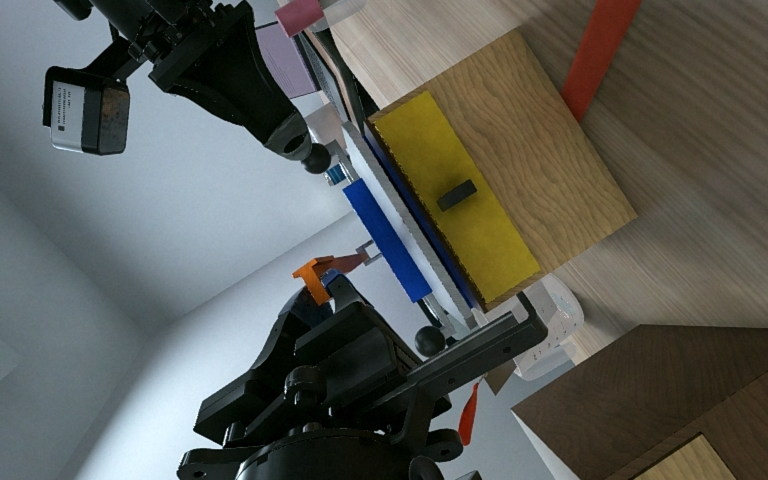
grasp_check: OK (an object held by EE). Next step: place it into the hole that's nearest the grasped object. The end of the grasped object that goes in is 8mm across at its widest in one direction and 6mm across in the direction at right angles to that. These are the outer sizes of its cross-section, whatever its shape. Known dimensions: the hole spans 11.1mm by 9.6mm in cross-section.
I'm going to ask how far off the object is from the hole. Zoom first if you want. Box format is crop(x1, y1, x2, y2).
crop(320, 210, 420, 310)
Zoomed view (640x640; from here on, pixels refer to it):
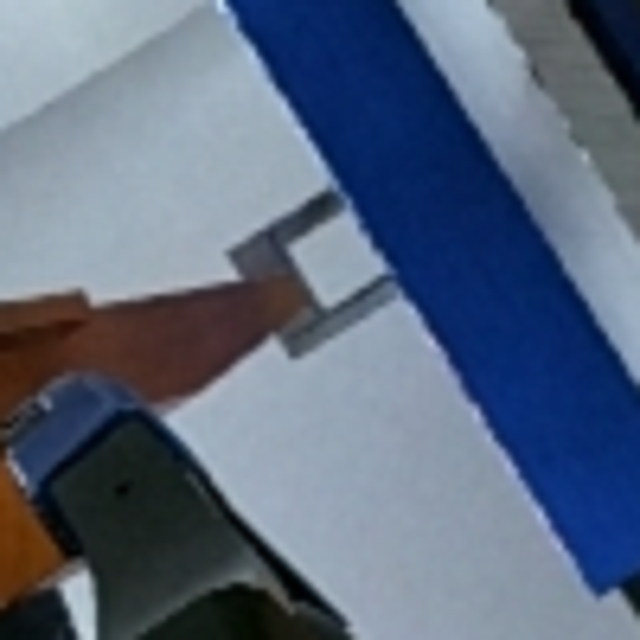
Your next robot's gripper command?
Swing the object's back end 15° to the right and 3° toward the top of the picture, pivoting on its leading end. Shift the object 7.8 mm to the right and 6.2 mm toward the top of the picture. Then guide it straight in.
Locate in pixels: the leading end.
(277, 305)
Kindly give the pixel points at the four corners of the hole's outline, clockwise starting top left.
(280, 246), (359, 197), (401, 265), (323, 314)
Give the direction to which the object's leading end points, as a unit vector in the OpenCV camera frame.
[0.24, -0.02, 0.97]
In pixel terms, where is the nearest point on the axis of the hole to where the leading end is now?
(341, 255)
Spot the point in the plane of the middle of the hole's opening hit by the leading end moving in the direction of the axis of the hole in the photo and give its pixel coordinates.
(277, 305)
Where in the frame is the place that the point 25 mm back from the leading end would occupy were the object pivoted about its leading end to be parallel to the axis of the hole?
(269, 309)
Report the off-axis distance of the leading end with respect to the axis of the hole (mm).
10.0
